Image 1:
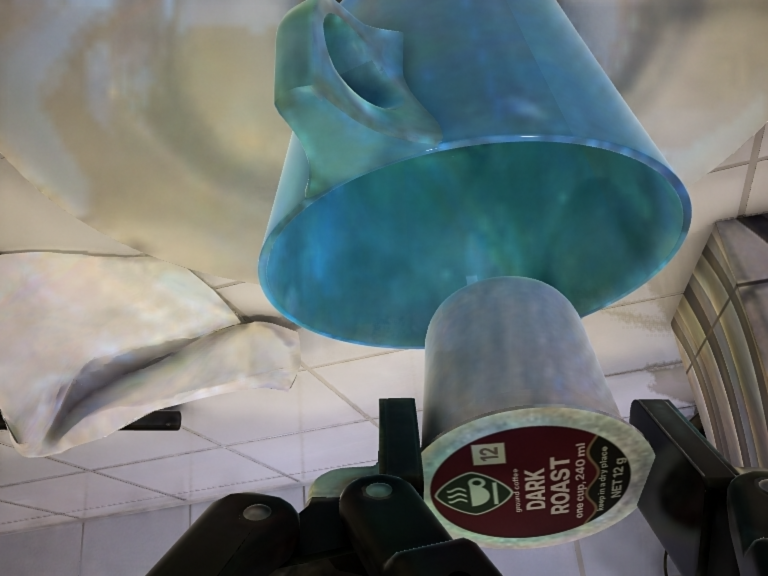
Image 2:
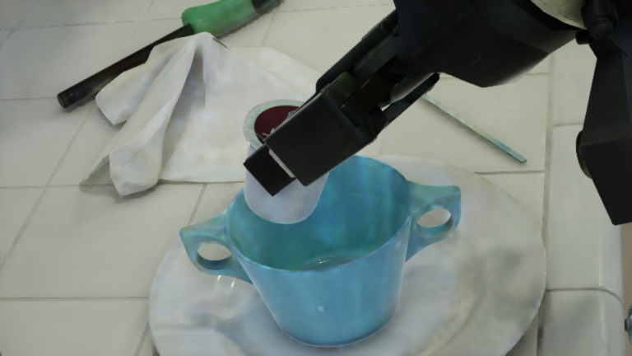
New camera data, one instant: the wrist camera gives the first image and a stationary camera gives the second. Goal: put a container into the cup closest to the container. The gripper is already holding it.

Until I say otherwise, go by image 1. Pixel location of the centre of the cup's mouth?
(471, 268)

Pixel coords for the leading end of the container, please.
(500, 325)

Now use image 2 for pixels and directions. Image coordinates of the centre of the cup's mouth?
(317, 209)

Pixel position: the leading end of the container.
(279, 201)

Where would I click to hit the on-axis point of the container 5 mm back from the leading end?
(280, 194)

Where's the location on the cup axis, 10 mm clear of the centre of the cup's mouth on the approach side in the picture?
(314, 193)

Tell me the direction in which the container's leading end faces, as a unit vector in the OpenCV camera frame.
[-0.20, 0.74, 0.65]

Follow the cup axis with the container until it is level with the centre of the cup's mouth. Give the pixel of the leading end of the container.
(281, 213)

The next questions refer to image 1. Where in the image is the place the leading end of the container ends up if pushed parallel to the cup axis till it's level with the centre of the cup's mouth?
(495, 297)

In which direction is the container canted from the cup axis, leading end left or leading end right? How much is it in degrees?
0°

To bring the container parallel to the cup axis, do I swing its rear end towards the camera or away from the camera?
Away

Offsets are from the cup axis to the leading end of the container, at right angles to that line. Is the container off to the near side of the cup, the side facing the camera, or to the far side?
far

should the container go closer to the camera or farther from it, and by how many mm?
closer to the camera, 18 mm
